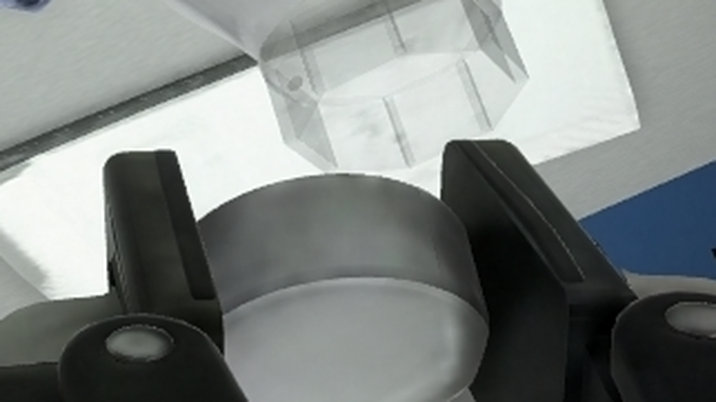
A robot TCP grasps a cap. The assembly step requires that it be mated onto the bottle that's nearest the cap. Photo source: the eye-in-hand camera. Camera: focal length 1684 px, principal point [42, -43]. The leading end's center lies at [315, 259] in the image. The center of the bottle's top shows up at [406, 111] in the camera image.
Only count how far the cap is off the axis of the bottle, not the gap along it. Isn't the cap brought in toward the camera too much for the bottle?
No
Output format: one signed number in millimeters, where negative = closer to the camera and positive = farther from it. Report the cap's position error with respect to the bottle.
6.7
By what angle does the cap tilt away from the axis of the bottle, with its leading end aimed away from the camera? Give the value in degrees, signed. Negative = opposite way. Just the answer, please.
9
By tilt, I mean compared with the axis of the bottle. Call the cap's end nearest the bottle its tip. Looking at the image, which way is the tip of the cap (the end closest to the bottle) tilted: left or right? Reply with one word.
right
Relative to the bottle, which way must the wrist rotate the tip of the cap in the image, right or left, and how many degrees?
Left, 5 degrees
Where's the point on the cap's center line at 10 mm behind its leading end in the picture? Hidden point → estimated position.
[332, 348]
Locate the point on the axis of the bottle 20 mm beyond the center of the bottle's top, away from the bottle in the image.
[472, 298]
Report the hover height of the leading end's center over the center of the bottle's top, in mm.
9.1 mm
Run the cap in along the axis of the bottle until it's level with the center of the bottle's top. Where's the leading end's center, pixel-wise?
[291, 179]
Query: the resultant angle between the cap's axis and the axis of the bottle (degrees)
10 deg
